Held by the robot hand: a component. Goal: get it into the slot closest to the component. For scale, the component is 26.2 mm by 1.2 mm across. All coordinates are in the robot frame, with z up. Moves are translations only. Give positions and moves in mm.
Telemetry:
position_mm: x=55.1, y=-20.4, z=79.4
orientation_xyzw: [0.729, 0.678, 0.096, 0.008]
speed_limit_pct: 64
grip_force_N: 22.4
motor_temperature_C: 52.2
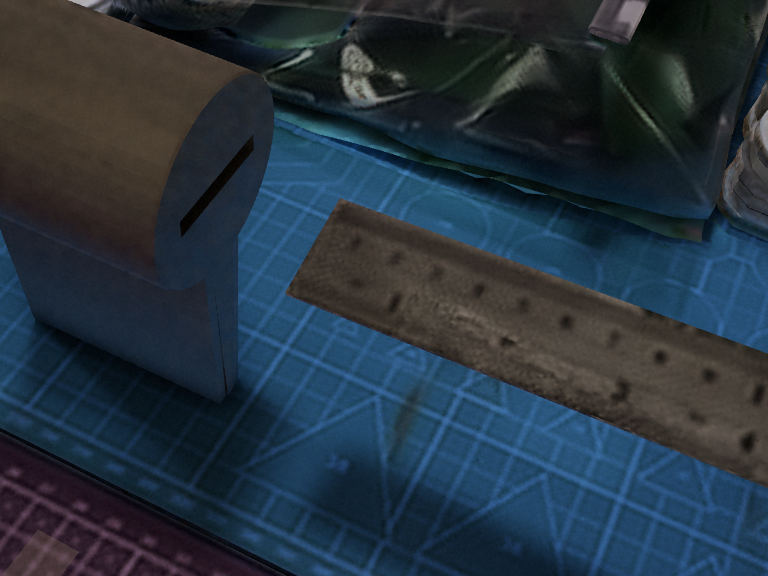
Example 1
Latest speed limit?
64%

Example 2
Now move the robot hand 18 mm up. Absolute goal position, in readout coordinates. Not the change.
x=55.1, y=-20.4, z=97.4
